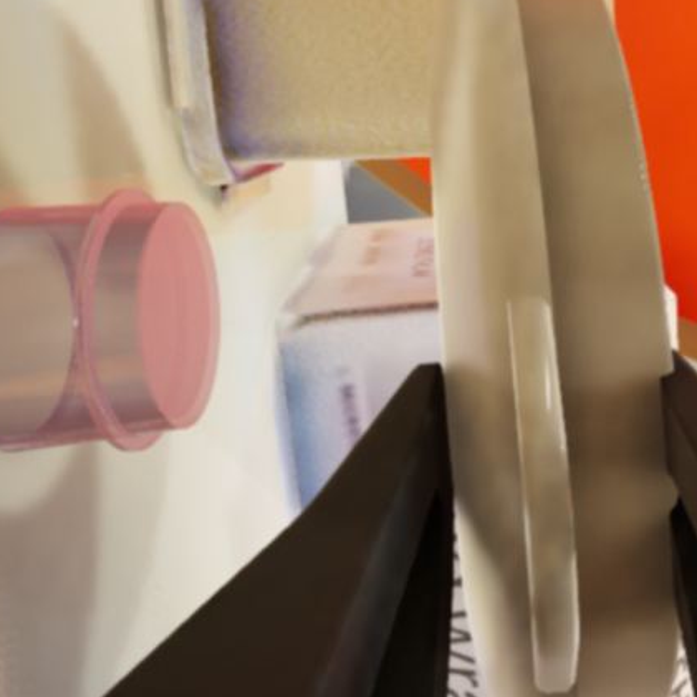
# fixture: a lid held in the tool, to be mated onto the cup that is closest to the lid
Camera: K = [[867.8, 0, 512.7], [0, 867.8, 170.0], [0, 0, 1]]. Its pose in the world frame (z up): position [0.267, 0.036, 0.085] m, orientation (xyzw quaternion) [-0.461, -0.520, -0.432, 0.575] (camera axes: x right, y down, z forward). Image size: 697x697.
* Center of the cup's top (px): (185, 312)
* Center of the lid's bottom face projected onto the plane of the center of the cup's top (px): (186, 350)
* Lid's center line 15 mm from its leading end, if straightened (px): (535, 320)
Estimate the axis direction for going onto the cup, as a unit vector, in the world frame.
[0.00, 0.00, -1.00]
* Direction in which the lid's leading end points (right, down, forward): [-1.00, 0.08, -0.05]
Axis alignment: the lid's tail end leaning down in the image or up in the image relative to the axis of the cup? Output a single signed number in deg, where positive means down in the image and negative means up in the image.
0
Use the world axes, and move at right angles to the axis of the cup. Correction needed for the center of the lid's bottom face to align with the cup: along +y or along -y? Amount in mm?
0.2 mm -y
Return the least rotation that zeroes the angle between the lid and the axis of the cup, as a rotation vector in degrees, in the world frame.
[1, 0, 0]
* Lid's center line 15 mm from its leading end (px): (535, 320)
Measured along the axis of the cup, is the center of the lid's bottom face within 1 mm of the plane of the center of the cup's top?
No
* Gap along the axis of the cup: 47.4 mm
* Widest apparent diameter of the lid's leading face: 658 px
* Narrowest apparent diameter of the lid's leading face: 22 px
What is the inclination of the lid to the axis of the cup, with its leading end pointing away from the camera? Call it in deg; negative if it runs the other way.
-1
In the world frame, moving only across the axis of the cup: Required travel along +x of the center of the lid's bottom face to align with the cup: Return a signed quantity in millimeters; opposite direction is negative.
-6.7
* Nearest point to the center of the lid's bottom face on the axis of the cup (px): (450, 290)
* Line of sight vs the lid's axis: 88 degrees
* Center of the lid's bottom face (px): (452, 327)
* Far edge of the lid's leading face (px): (459, 322)
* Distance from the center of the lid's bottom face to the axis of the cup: 6.7 mm
